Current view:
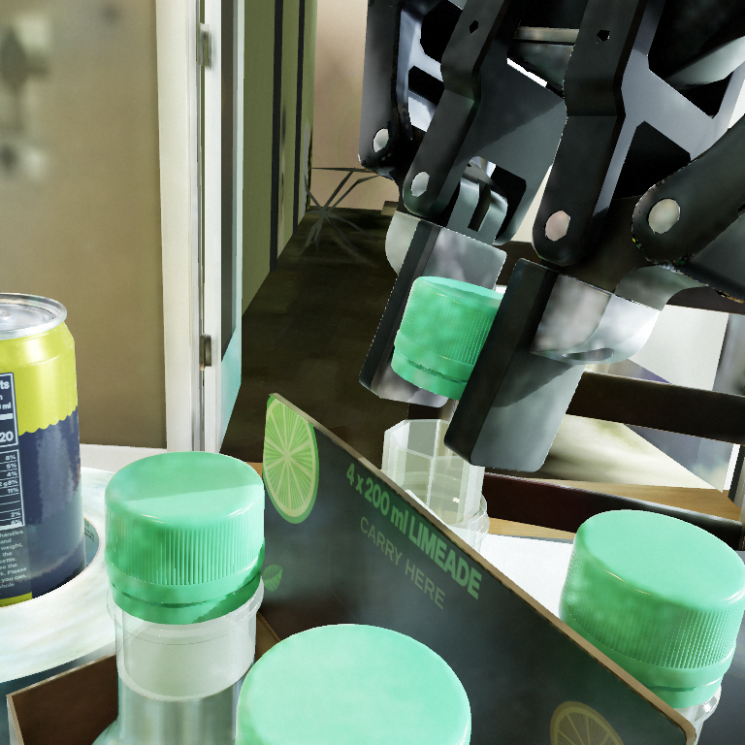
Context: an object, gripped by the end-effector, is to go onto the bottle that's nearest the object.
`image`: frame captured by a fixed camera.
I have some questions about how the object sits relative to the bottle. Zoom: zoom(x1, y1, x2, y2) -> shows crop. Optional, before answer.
zoom(360, 250, 610, 500)
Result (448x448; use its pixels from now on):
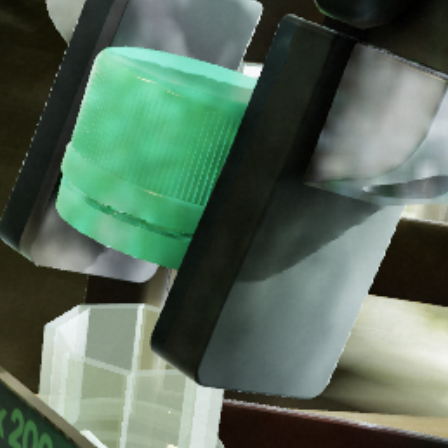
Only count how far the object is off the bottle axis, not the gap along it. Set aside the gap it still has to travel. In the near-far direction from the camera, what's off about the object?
It's too far from the camera.
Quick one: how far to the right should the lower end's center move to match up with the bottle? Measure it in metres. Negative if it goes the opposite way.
-0.0016
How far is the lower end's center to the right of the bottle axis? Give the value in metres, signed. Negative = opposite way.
0.0016
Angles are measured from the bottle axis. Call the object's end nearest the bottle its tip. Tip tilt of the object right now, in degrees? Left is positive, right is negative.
+10.1°
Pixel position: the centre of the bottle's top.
(136, 337)
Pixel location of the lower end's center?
(162, 234)
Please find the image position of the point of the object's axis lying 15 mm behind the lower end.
(200, 107)
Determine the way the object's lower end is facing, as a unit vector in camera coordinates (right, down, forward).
[-0.26, 0.93, 0.27]
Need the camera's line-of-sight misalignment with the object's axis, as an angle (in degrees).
75.1 degrees
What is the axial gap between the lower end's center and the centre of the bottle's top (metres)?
0.0113 m
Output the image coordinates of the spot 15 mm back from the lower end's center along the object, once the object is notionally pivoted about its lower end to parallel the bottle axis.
(176, 105)
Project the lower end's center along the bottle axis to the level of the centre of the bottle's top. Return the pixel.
(151, 326)
